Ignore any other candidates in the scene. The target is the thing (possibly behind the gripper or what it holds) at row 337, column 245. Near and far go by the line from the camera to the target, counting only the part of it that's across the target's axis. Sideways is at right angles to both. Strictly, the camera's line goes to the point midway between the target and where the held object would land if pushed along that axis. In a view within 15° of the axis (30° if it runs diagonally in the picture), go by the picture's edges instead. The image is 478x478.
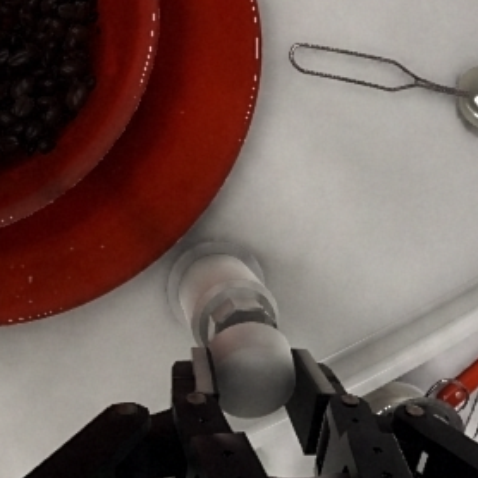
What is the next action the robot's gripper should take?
Tilt the held cap's tail end 9 degrees right and 6 degrees to the near side, pivoting on its leading end. Shift the held cap 3.6 mm right and 2.1 mm to the near side. Then push it straight on.
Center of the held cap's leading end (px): (247, 361)
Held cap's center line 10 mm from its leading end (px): (251, 377)
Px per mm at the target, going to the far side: 2.4
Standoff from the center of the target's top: 13.5 mm
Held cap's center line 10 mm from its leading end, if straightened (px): (254, 373)
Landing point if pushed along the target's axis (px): (239, 346)
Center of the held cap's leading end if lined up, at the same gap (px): (253, 351)
